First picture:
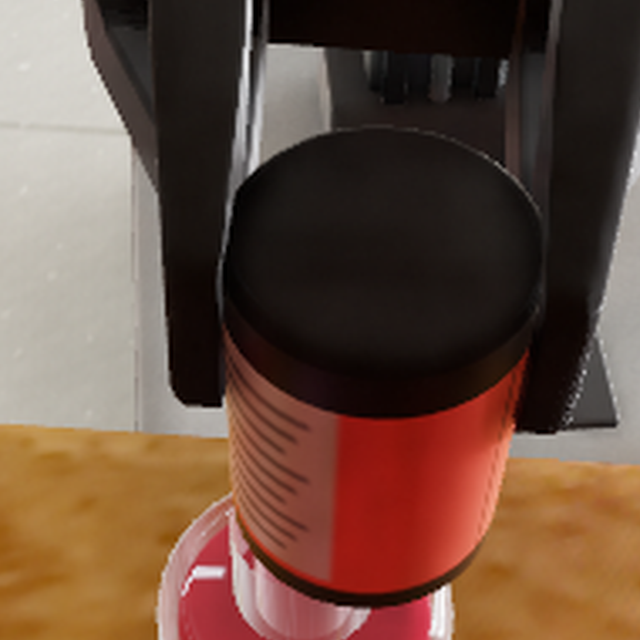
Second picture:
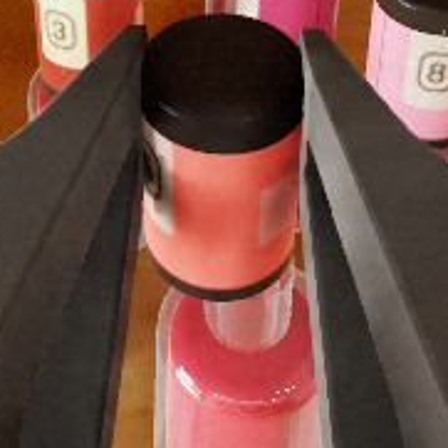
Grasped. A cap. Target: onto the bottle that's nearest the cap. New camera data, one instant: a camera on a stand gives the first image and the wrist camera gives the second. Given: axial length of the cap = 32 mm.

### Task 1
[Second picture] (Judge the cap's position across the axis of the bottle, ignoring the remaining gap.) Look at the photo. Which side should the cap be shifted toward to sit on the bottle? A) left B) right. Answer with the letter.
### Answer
B
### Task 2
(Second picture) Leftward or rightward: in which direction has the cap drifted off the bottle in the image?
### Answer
Leftward
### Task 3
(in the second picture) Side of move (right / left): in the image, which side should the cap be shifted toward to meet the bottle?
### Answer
Right
